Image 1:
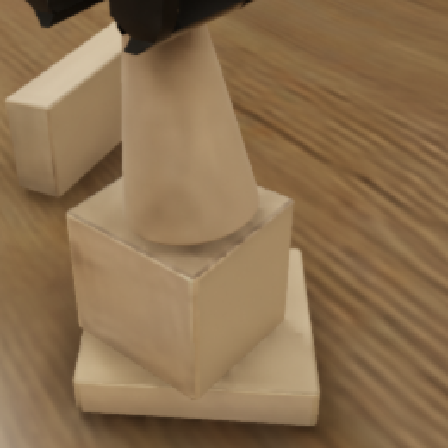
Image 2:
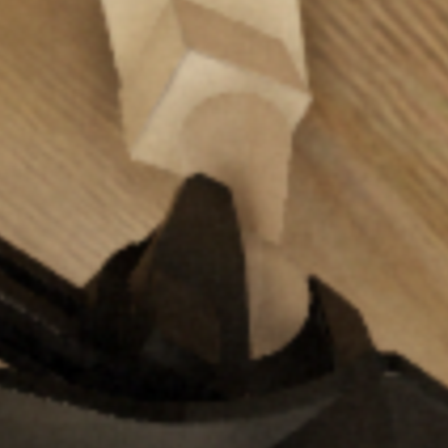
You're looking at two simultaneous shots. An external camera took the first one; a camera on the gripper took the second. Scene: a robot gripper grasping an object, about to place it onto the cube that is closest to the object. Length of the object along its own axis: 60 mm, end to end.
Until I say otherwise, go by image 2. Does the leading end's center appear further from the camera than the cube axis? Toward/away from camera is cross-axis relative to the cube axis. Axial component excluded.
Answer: yes

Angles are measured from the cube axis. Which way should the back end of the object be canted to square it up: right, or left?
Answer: It should be canted right.

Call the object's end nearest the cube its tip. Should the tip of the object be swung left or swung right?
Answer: It should be swung left.

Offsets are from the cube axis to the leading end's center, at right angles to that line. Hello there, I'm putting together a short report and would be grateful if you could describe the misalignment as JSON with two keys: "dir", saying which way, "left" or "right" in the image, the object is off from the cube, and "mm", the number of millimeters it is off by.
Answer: {"dir": "right", "mm": 2.1}

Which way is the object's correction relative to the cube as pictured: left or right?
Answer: Left
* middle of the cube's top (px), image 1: (177, 205)
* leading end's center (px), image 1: (190, 206)
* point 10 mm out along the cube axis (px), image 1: (176, 159)
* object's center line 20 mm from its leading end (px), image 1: (175, 108)
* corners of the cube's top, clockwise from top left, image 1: (63, 212), (164, 146), (297, 198), (194, 280)
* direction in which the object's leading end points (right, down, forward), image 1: [0.23, 0.82, 0.52]
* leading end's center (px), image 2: (234, 140)
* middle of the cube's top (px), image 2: (220, 128)
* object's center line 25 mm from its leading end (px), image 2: (241, 209)
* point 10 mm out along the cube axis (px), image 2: (227, 153)
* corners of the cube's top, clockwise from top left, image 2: (188, 44), (315, 99), (249, 203), (125, 158)
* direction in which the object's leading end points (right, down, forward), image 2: [0.09, -0.50, 0.86]
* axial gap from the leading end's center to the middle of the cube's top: 1.7 mm
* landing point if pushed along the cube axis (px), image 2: (233, 136)
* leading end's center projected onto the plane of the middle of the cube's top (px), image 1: (190, 213)

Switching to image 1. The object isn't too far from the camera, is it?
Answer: No, it isn't.

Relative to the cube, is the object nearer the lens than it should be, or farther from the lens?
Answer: Nearer
